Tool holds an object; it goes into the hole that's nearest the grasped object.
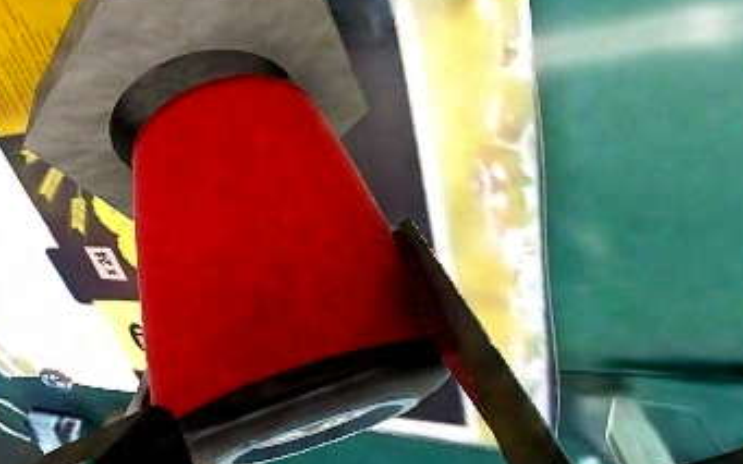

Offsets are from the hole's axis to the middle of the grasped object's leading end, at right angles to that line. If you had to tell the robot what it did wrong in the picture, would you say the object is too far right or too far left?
I'd say it's too far right.

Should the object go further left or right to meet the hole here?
left

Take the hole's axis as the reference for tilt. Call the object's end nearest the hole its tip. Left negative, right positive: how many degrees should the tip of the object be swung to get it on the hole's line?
2°

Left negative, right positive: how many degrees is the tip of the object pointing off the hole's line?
-2°

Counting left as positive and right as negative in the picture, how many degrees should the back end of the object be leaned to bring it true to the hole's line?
2°

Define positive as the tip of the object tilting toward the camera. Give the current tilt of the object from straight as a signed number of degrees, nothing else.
2

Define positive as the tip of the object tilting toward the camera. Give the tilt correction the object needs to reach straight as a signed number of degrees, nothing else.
-2

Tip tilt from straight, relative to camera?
2° toward the camera.
